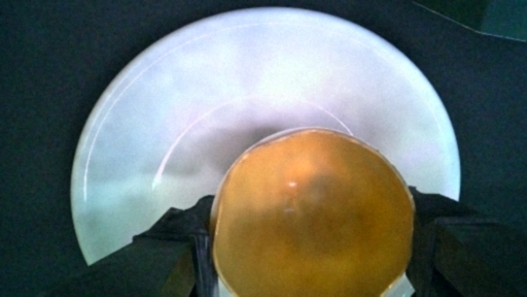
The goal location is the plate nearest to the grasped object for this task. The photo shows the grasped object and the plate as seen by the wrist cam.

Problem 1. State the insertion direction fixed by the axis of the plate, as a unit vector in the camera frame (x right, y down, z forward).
[-0.11, -0.38, 0.92]
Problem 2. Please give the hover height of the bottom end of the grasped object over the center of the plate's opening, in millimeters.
0
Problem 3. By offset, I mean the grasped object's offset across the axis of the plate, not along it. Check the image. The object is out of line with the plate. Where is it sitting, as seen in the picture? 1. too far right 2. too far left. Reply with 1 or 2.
1
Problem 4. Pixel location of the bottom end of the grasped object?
(291, 195)
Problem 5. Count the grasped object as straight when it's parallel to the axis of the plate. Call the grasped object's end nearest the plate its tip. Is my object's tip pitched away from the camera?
Yes.
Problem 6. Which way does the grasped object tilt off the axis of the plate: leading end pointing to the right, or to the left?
left
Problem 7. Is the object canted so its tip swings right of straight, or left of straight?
Left
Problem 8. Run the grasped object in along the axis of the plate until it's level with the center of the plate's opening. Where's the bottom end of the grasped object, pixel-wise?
(291, 194)
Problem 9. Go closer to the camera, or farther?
Farther.
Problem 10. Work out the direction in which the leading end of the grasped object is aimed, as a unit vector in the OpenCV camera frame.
[-0.12, -0.20, 0.97]
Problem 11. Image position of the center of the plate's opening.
(269, 206)
